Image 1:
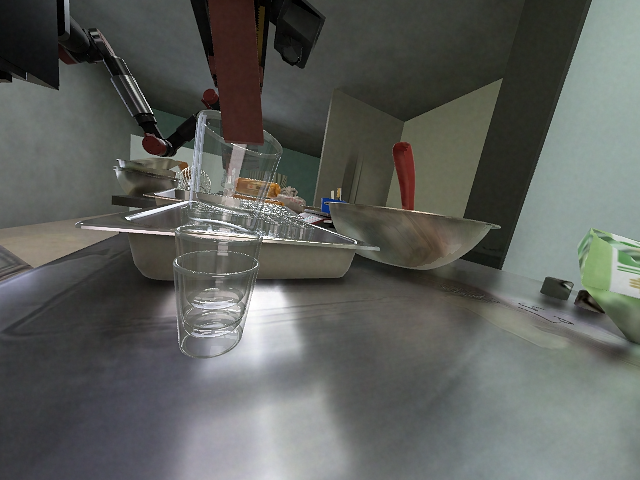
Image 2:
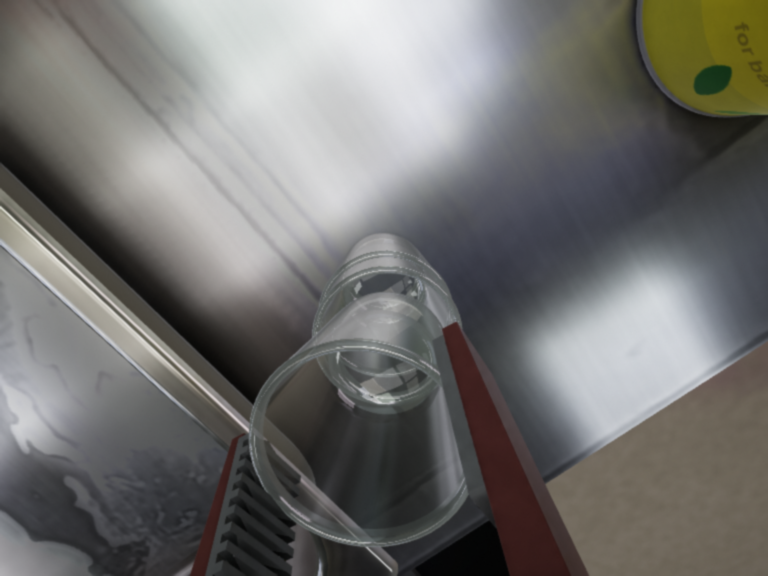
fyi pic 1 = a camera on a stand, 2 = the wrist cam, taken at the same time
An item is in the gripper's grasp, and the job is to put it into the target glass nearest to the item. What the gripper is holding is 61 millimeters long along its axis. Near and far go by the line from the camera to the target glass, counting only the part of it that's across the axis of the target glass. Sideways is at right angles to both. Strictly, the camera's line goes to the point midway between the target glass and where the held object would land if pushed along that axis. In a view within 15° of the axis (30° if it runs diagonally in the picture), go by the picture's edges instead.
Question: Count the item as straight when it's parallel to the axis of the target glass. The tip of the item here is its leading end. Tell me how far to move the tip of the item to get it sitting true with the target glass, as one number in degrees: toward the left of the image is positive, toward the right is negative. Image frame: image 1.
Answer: -6.6°

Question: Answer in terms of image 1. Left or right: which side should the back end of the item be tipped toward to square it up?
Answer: Left

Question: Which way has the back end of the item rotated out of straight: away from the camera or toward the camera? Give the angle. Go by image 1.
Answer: Away from the camera, 4.1°

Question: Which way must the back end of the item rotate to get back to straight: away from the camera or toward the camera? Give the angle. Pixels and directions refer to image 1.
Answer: Toward the camera, 4.1°
